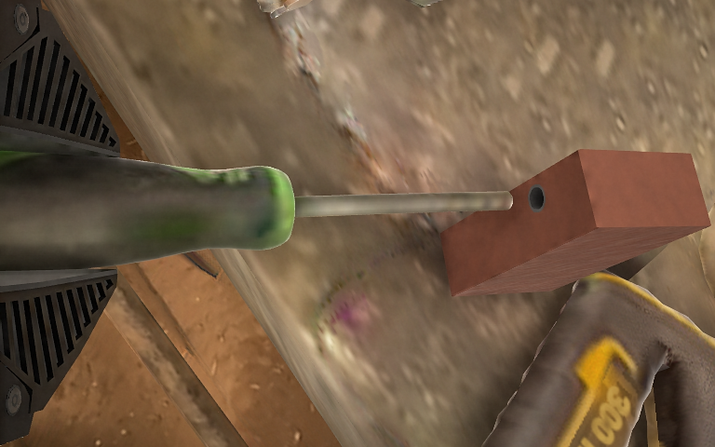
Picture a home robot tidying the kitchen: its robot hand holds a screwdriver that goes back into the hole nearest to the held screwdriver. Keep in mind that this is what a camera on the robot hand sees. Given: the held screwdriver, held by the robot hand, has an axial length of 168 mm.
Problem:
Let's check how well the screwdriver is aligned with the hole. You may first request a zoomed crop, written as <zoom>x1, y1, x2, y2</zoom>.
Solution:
<zoom>430, 130, 570, 270</zoom>
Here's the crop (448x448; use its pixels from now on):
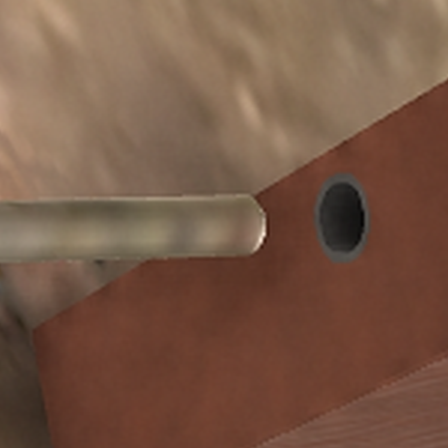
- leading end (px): (253, 225)
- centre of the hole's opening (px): (341, 218)
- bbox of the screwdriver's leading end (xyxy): [237, 195, 270, 255]
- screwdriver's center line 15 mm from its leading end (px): (112, 225)
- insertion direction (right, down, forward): [0.89, -0.01, 0.46]
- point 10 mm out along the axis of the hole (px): (253, 217)
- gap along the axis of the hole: 5.3 mm
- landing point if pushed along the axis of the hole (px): (299, 225)

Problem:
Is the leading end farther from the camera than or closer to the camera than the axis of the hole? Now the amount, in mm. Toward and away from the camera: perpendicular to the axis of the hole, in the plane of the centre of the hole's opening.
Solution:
6.1 mm farther

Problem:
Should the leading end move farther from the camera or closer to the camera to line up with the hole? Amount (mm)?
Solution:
6.1 mm closer

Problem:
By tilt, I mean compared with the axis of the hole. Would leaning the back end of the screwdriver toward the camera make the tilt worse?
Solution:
No
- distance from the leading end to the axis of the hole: 6.2 mm
